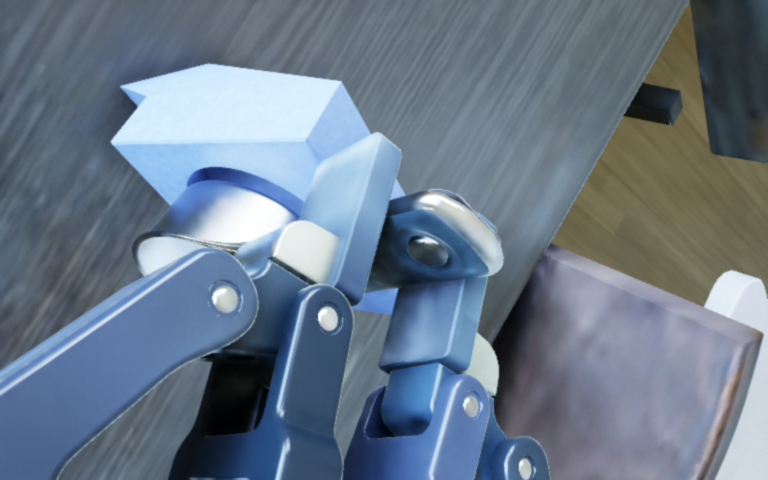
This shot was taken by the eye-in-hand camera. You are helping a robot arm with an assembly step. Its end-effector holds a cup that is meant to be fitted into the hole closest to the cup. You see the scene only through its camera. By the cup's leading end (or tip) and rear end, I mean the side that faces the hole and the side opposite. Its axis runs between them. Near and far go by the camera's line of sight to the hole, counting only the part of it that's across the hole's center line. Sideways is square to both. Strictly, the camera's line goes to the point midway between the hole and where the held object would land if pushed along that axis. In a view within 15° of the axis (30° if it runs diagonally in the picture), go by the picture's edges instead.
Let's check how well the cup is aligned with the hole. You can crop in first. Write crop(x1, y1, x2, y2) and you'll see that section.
crop(100, 70, 400, 370)
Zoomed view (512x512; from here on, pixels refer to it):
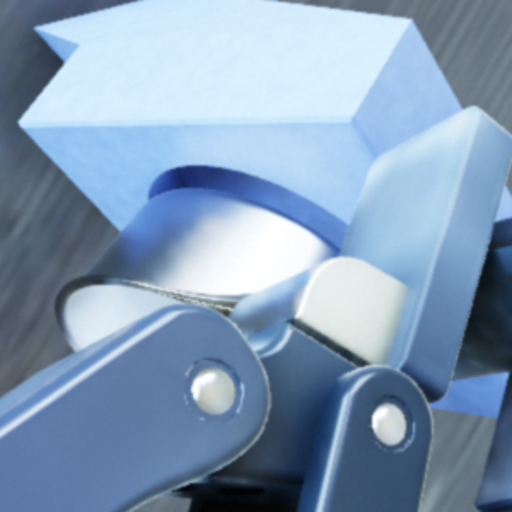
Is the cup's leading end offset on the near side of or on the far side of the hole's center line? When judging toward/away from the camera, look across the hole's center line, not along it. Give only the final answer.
Far side
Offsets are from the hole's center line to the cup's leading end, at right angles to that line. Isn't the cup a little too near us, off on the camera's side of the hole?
No
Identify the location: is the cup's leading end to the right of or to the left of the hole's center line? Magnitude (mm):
1 mm left
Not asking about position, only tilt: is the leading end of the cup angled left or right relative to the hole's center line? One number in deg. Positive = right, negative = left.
0
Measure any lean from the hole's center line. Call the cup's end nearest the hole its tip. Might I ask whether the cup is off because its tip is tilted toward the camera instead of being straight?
No
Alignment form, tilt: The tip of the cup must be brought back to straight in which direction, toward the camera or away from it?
The tip must be brought back 2° toward the camera.
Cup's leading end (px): (270, 280)
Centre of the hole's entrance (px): (282, 267)
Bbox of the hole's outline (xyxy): [148, 165, 418, 353]
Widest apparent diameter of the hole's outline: 302 px
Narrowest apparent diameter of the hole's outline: 129 px
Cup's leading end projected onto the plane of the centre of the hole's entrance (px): (275, 271)
